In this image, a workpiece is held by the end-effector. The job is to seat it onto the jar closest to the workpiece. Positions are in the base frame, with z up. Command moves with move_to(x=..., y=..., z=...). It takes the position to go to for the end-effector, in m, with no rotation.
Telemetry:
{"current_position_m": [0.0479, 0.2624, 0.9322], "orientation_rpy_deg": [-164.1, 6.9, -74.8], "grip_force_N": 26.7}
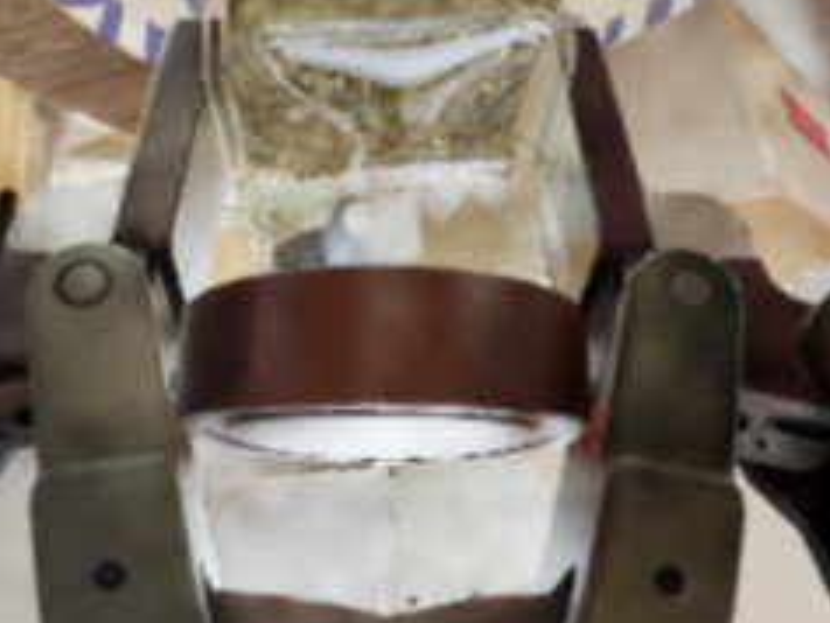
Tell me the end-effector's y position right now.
0.2624
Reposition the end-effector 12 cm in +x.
move_to(x=0.1679, y=0.2624, z=0.9322)
